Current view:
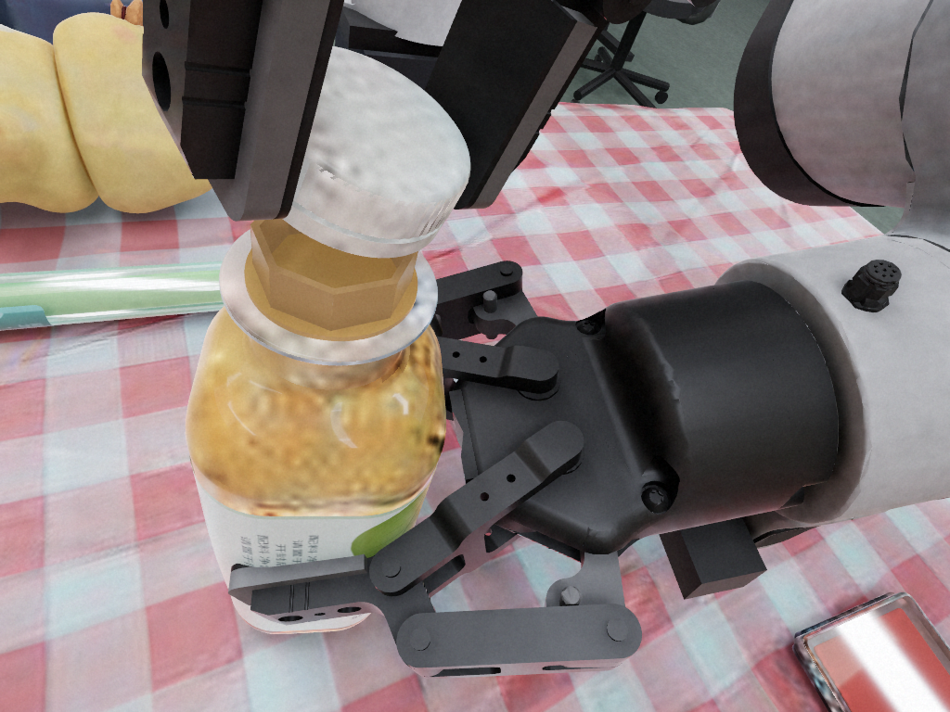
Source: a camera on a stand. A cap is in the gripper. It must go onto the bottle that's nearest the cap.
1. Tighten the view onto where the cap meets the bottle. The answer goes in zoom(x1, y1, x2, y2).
zoom(200, 70, 530, 400)
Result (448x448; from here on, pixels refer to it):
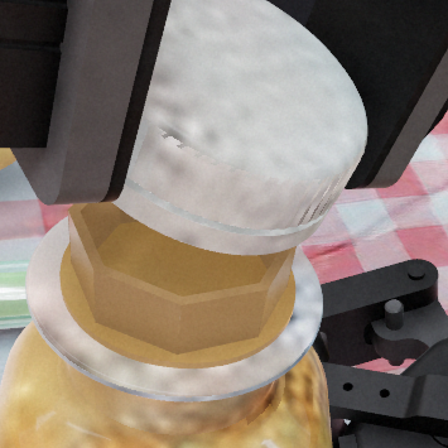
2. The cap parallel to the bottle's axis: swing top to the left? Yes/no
yes
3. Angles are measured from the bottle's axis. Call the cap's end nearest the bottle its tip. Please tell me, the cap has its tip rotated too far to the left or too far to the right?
Too far to the left.
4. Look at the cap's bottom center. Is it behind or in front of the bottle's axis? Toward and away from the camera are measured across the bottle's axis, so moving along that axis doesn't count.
behind
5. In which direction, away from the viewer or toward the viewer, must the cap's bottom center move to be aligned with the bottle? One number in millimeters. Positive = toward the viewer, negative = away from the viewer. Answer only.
3.0
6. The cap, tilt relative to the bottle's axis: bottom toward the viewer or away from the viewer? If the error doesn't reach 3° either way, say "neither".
away
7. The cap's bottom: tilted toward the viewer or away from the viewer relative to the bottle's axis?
away
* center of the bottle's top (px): (187, 224)
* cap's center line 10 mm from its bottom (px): (229, 85)
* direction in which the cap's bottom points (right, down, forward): [-0.48, 0.52, 0.70]
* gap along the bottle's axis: 10.3 mm
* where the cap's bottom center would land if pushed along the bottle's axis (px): (196, 211)
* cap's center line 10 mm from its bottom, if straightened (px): (208, 75)
